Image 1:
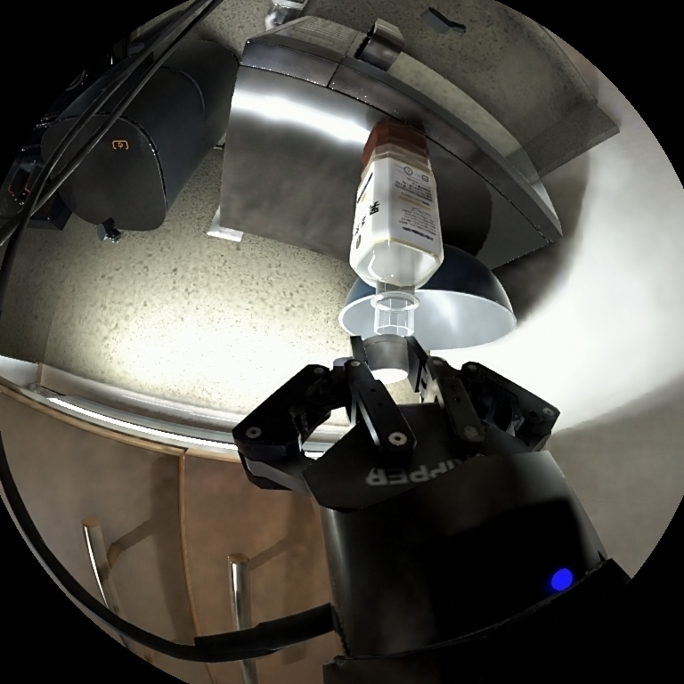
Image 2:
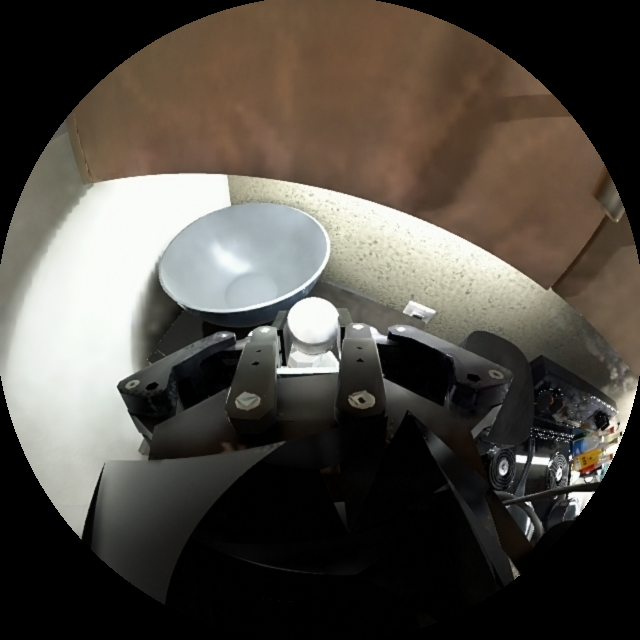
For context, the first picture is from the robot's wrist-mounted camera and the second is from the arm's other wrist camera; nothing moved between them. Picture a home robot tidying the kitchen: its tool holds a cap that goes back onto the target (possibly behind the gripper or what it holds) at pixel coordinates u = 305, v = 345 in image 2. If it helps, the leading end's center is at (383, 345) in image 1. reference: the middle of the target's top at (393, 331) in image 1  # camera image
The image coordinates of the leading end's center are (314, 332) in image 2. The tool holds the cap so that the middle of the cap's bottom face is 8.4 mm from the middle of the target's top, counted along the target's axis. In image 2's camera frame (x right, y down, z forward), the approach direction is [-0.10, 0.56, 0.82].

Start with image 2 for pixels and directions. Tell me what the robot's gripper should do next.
Swing the cap's rear end 5 degrees right and 14 degrees farther from the camera, pivoting on its leading end. Shift the cap 4.8 mm left and 5.5 mm closer to the camera. Then guide it straight on.
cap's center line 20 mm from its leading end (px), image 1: (385, 373)
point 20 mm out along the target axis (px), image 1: (391, 362)
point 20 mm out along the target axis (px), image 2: (306, 329)
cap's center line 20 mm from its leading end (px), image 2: (312, 322)
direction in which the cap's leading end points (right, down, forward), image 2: [0.01, 0.36, 0.93]
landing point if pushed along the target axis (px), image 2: (313, 339)
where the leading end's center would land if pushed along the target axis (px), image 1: (383, 332)
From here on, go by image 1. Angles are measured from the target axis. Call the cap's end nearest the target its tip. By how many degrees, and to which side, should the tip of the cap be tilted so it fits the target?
9° to the right
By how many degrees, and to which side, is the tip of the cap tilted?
9° to the left
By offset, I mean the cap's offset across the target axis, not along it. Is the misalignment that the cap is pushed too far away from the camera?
Yes
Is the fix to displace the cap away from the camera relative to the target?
No
